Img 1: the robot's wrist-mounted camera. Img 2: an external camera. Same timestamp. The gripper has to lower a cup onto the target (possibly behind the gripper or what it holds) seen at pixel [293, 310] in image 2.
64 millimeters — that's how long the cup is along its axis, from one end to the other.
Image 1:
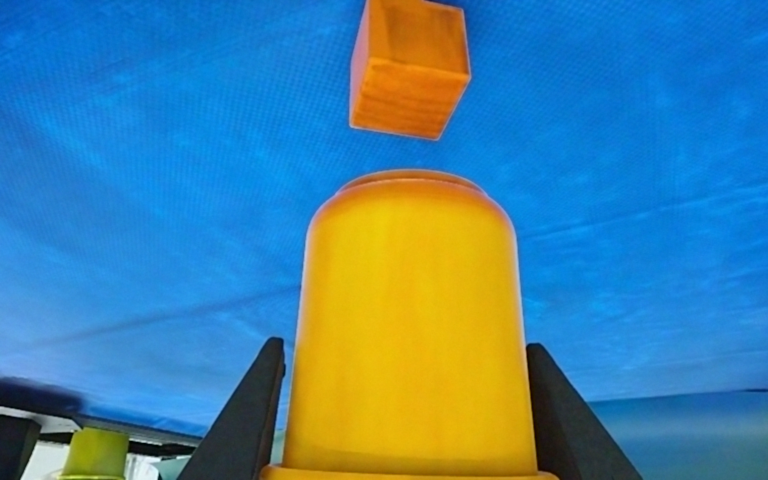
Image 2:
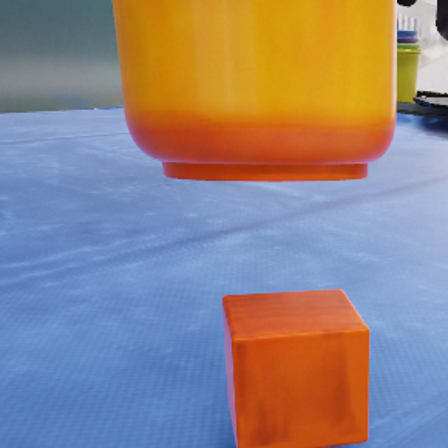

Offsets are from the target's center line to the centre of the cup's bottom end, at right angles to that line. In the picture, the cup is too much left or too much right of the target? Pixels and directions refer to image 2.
Too much left

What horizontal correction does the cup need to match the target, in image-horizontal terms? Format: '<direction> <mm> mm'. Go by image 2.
right 3.7 mm

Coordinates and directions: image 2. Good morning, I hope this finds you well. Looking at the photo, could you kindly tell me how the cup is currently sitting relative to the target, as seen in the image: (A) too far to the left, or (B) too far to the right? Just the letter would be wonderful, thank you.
A

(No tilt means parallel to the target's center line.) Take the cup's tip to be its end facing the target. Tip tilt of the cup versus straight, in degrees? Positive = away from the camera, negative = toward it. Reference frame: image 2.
-7.6°

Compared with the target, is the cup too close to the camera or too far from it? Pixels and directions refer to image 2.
Too far
